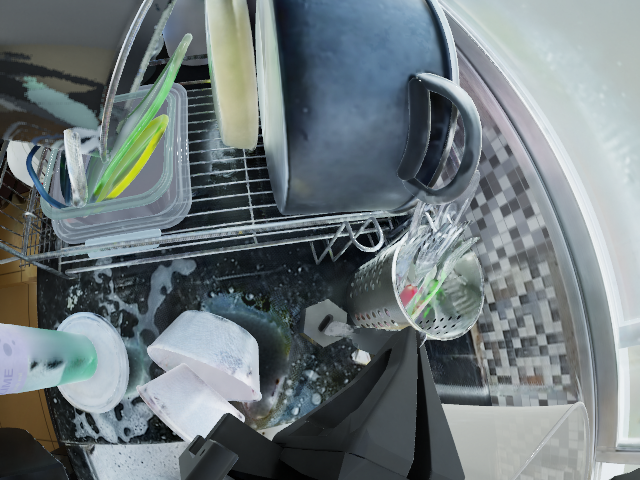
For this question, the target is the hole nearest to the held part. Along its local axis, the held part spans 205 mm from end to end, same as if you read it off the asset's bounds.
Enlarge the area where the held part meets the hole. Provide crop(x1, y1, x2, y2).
crop(270, 280, 370, 380)
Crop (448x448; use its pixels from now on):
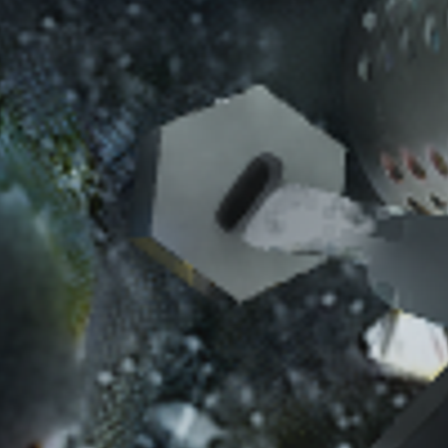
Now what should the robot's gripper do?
Swing the held part's tail end 4 deg toward the top of the picture and 6 deg away from the viewer, pivoting on its leading end. Shift the held part 5.5 mm toward the top of the picture. Then guide it straight in.
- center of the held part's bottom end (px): (262,212)
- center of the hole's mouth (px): (250,192)
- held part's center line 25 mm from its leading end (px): (282,217)
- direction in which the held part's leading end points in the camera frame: [-0.16, 0.25, 0.95]
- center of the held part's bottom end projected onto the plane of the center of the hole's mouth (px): (258,213)
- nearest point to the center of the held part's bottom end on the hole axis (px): (253,191)
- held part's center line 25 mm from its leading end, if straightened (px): (292,208)
